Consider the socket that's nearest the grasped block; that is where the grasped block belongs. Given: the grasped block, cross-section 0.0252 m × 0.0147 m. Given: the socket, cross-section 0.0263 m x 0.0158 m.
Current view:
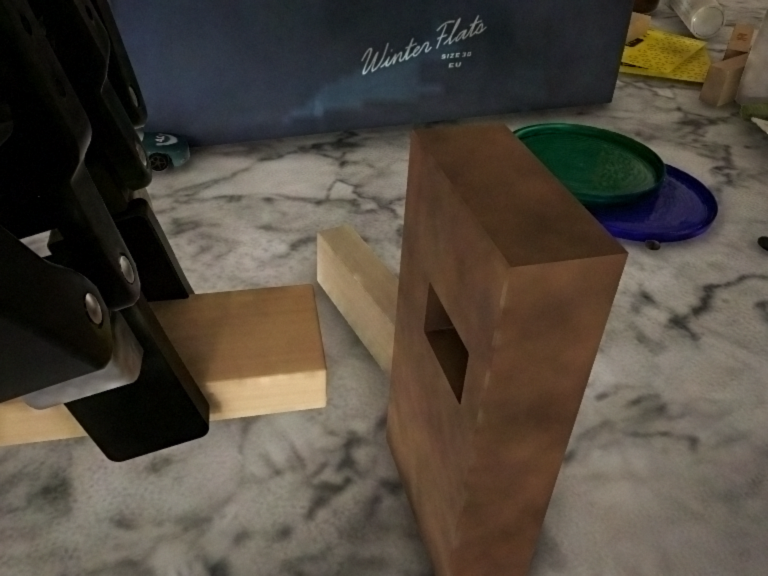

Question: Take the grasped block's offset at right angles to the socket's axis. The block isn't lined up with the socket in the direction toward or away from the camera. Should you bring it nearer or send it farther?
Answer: Nearer

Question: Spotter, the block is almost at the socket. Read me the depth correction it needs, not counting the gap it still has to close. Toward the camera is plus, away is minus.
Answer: +5.7 mm

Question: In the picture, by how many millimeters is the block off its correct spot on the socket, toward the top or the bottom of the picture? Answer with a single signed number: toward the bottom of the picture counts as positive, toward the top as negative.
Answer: -3.5 mm

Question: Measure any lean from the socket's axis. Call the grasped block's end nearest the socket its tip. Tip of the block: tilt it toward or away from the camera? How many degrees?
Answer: Away, 4°

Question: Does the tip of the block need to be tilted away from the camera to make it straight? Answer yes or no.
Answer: yes

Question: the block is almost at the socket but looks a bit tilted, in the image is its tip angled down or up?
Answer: its tip is angled down.

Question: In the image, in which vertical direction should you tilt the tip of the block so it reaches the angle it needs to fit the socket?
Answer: Up
